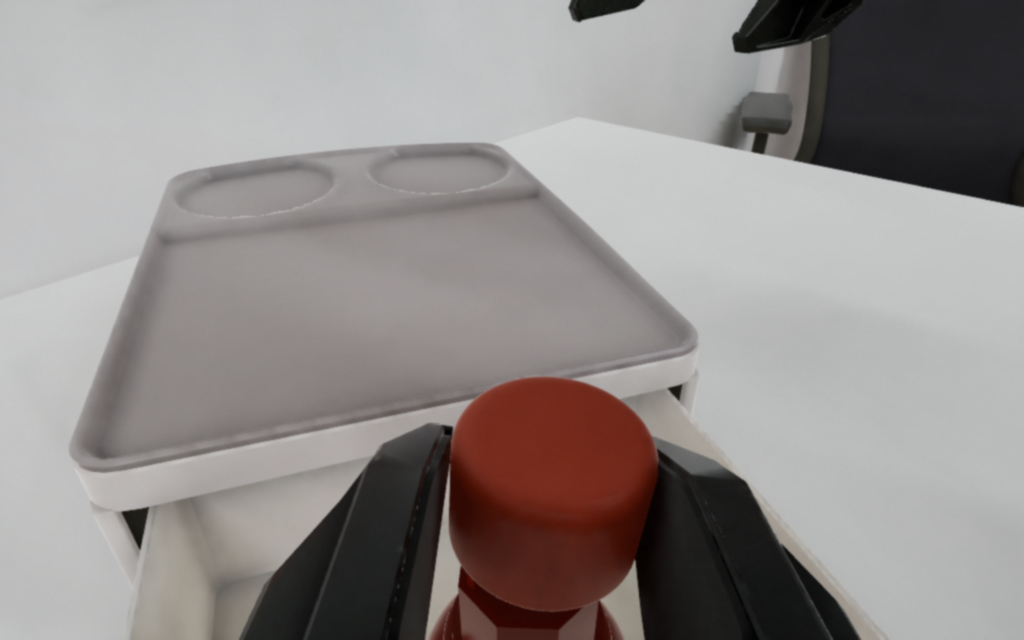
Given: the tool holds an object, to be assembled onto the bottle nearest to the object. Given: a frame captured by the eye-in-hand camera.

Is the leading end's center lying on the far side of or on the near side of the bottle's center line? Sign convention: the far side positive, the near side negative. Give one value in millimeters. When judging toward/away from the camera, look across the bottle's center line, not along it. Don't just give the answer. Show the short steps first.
Leading end at (542, 525), bottle at (529, 562)
Gap along the axis ≈ 9.8 mm
Pushed straight on, it lands at (541, 564)
Its miss has a component of 0.9 px to the near side
Scale that way ≈ 5.04 px/mm
Offset = 0.9 / 5.04 = 0.2 mm
=> -0.2
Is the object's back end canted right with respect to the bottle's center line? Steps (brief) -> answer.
Leading end at (542, 525)
20 mm back along its center line: (556, 434)
If it were straight, that would be at (546, 433)
The difference has a component of 10.2 px right
At about 6.9 px/mm, that's 10.2 / 6.9 = 1.5 mm
Its back end leans asin(1.5 / 20) = 4° that way, so its leading end points left
=> Yes
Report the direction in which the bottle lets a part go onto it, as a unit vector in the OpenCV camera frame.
[0.00, 0.85, 0.53]
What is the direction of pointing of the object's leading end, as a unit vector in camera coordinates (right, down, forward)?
[-0.07, 0.84, 0.54]
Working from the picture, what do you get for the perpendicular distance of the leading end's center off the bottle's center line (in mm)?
2.0
